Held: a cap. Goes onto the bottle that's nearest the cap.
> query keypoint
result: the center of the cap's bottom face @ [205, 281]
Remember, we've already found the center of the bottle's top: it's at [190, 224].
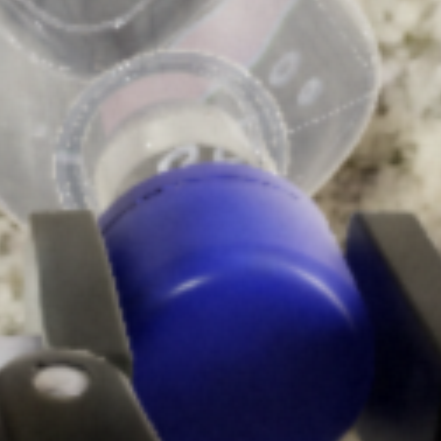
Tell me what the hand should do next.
Swing the cap's back end 3° toward the viewer, pivoting on its leading end. Shift the cap 0.2 cm away from the viewer. Then guide it straight on.
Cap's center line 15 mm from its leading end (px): [226, 350]
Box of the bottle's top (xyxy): [91, 131, 291, 312]
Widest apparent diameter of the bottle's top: 202 px
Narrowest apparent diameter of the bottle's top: 178 px
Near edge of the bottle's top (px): [162, 136]
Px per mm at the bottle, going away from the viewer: 7.1
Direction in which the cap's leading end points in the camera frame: [-0.01, -0.49, 0.87]
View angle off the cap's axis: 31°
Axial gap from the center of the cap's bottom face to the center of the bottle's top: 1.9 cm
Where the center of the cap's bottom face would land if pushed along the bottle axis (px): [183, 213]
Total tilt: 3°
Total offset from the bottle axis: 0.2 cm
